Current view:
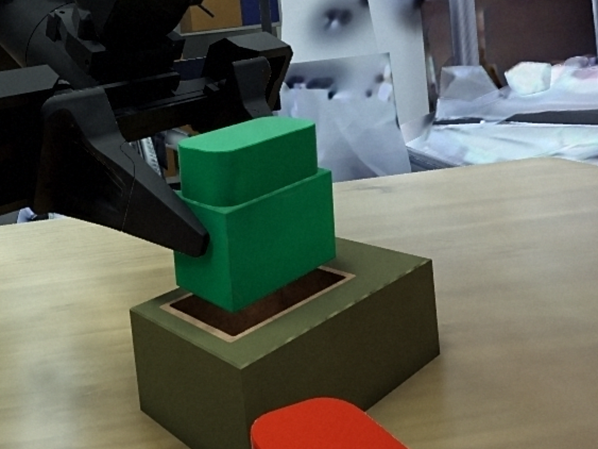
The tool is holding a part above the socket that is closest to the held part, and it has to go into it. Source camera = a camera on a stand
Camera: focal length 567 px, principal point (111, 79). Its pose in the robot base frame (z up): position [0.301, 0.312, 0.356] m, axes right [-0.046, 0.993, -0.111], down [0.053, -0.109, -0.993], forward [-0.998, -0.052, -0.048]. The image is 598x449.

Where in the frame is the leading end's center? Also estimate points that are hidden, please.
(257, 270)

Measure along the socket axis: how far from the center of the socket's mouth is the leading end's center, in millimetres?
9 mm

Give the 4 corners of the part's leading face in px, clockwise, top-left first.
(175, 284), (276, 236), (337, 256), (233, 314)

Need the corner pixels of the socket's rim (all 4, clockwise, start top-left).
(168, 305), (278, 256), (347, 277), (233, 337)

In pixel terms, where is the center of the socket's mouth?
(259, 291)

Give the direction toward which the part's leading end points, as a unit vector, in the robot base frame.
[-0.07, -0.02, -1.00]

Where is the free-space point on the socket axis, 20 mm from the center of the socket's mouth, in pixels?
(254, 243)

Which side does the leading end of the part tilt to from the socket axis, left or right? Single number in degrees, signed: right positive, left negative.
-2

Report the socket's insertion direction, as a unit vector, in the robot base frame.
[0.00, 0.00, -1.00]

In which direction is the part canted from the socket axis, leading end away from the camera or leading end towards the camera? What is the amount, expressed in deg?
4 degrees away

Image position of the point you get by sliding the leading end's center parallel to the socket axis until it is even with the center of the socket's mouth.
(260, 291)

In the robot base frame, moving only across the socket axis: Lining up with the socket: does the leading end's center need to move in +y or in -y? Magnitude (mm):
0 mm

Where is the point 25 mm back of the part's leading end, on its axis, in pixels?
(253, 212)

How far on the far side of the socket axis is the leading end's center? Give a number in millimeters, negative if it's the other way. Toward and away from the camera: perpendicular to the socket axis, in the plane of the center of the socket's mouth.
-1

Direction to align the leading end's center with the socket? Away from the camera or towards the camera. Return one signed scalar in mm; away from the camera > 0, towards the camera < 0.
1
